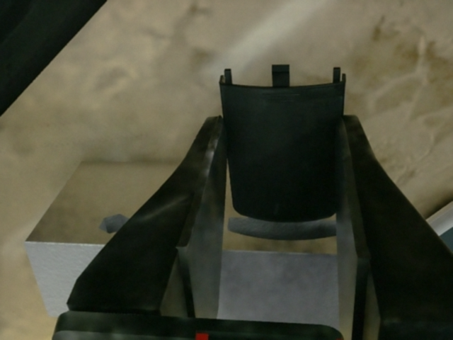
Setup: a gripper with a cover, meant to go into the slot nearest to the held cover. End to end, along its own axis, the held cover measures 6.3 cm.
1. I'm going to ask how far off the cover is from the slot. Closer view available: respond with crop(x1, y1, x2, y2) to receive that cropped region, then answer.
crop(160, 0, 440, 280)
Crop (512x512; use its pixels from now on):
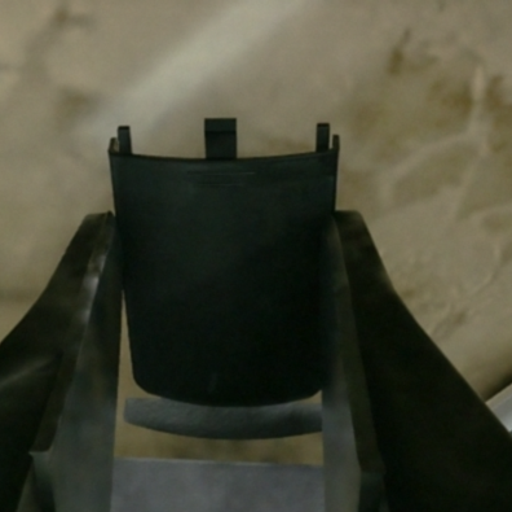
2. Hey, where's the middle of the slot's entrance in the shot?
[226, 419]
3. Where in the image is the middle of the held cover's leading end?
[228, 396]
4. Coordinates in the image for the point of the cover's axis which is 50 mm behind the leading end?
[222, 182]
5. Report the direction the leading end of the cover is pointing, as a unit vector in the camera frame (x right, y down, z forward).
[0.09, 0.77, 0.63]
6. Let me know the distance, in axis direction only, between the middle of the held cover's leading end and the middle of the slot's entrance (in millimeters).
5 mm
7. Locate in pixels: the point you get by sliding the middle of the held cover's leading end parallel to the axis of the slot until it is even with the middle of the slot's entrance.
[228, 414]
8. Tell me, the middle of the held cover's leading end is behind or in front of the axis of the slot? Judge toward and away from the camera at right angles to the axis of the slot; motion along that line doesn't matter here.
Behind
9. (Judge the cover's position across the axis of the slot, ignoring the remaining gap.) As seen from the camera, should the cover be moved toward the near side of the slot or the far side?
near
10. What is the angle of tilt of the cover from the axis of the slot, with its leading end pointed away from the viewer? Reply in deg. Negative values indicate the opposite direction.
+7.2
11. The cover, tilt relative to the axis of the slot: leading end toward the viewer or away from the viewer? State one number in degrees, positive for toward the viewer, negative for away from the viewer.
-7.2
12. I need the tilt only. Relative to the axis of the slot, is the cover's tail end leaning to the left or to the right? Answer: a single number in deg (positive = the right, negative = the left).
-0.6
